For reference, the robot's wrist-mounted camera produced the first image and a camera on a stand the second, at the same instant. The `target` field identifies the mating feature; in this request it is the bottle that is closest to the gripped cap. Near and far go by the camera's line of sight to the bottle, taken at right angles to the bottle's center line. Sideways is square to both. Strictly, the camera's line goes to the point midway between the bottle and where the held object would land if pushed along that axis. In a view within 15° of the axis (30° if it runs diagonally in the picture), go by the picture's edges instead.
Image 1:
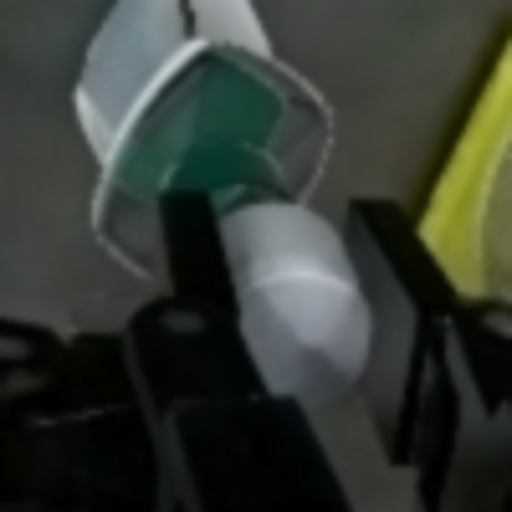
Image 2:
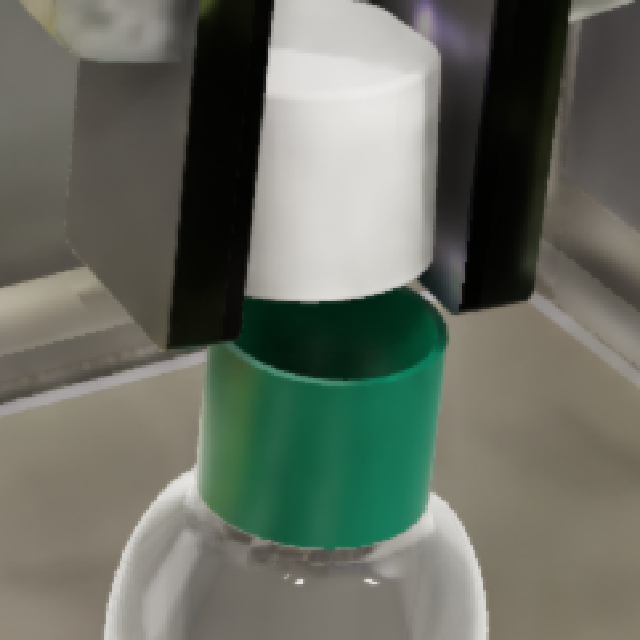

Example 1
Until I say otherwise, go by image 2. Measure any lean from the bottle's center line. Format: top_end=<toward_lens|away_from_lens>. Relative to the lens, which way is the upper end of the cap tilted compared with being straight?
top_end=away_from_lens

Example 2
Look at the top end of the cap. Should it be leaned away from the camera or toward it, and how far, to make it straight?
Toward the camera, 6 degrees

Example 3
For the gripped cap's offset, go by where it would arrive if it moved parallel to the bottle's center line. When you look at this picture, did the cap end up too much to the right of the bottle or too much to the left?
left

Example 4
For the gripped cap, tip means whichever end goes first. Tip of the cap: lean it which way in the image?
Left

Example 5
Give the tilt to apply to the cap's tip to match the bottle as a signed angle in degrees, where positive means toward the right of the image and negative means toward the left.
-4°
